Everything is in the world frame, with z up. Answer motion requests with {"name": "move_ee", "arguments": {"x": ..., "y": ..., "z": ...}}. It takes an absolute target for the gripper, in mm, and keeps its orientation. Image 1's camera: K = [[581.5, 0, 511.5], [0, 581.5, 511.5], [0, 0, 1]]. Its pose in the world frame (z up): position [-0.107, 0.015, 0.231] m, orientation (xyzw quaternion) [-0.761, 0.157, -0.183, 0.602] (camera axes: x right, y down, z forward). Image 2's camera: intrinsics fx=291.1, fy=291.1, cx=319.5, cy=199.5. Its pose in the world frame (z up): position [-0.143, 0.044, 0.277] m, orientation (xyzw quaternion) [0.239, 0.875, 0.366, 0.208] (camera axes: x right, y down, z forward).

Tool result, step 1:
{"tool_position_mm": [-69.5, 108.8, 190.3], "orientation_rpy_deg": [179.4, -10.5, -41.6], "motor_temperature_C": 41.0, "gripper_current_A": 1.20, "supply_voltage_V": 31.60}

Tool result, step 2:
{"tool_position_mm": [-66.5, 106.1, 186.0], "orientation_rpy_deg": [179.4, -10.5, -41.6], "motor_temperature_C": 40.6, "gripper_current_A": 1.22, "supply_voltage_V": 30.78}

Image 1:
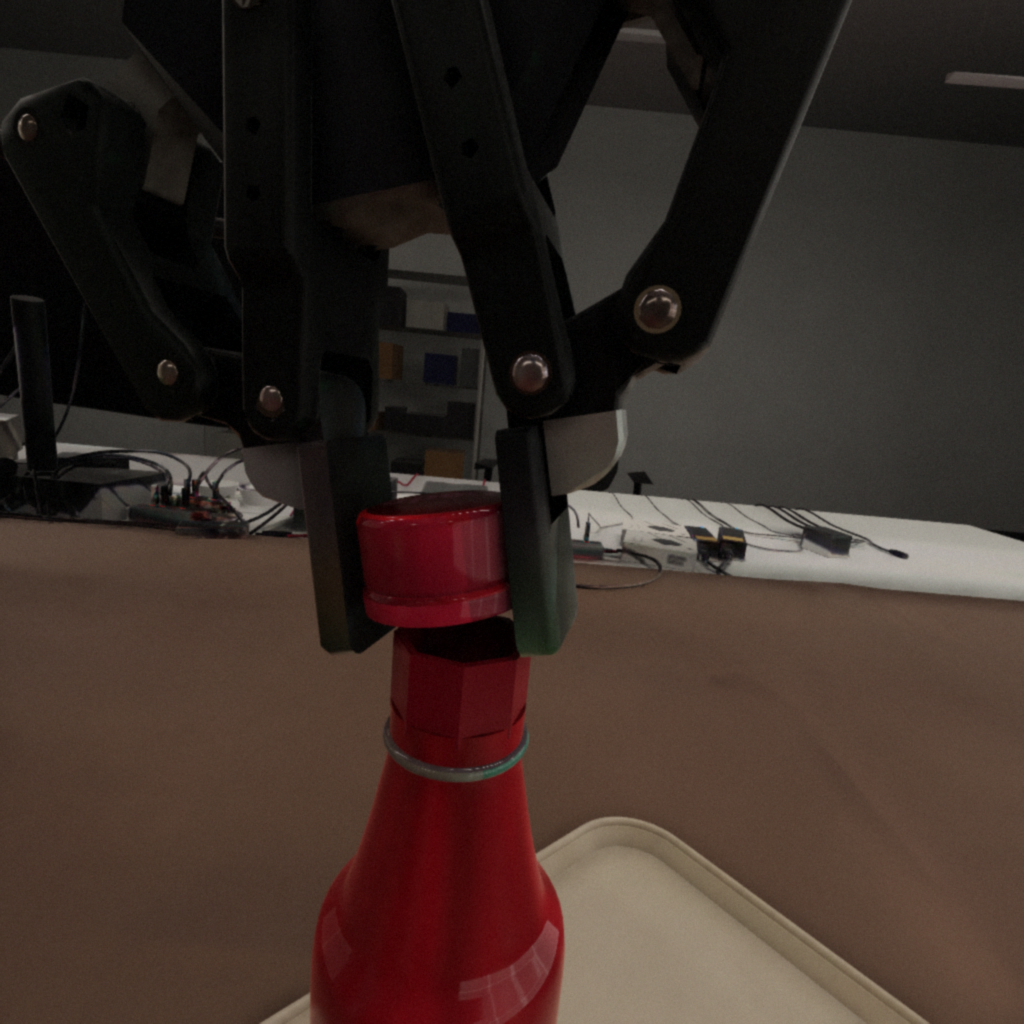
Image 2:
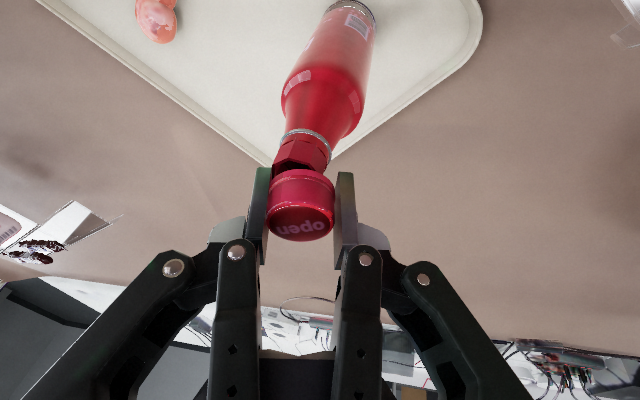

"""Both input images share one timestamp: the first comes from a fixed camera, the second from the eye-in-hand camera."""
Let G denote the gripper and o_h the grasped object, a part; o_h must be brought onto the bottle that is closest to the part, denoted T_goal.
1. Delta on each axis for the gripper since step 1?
[3.0, -2.7, -4.3]
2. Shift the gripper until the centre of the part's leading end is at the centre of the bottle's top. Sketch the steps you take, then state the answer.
Now at [-66.5, 106.1, 186.0]
Move by [1.4, -4.6, -5.3]
x: -66.5 + 1.4 = -65.1
y: 106.1 - 4.6 = 101.5
z: 186.0 - 5.3 = 180.7
Answer: {"name": "move_ee", "arguments": {"x": -65.1, "y": 101.5, "z": 180.7}}
